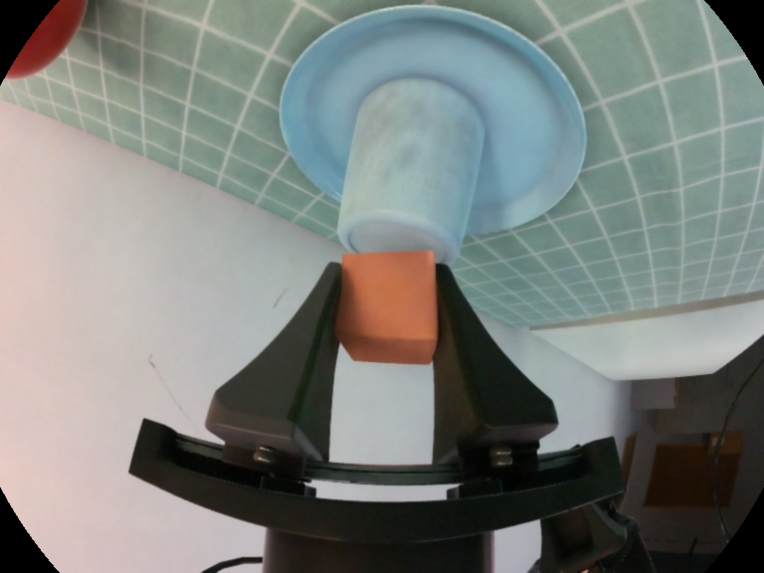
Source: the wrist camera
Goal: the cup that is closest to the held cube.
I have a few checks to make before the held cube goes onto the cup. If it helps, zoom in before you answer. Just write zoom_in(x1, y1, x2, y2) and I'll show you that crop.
zoom_in(250, 170, 500, 420)
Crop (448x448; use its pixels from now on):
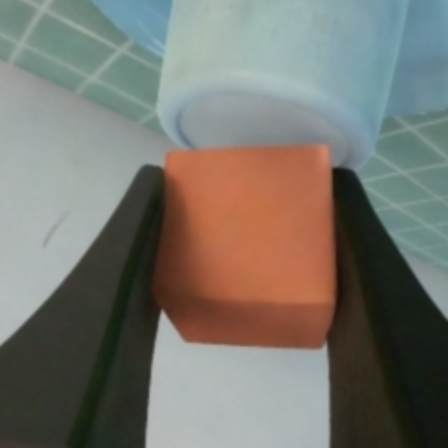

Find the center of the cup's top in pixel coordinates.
(263, 139)

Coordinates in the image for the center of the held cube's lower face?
(252, 189)

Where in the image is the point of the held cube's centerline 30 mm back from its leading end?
(248, 312)

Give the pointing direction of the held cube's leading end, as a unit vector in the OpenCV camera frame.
[0.04, -0.88, 0.47]

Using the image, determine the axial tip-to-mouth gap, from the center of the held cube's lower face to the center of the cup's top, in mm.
15.2 mm

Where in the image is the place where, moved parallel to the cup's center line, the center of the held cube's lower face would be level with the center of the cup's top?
(263, 132)

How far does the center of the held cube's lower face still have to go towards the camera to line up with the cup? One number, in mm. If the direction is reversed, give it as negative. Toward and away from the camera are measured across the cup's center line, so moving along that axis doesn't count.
-3.9

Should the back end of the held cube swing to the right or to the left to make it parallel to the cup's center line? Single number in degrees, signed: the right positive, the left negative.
-8

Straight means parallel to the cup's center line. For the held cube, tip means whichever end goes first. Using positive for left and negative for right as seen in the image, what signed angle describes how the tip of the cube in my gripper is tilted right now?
8°

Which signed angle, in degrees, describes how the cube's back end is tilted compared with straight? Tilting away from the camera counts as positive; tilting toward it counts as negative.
-10°

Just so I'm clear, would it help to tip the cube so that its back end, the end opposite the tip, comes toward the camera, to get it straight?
No

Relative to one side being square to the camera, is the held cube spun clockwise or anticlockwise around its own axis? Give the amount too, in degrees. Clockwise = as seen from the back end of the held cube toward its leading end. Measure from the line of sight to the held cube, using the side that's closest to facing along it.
Anticlockwise, 6°

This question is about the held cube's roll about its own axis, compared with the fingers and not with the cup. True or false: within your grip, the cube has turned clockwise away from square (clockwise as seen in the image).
False

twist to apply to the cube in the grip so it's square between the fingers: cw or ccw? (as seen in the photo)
cw
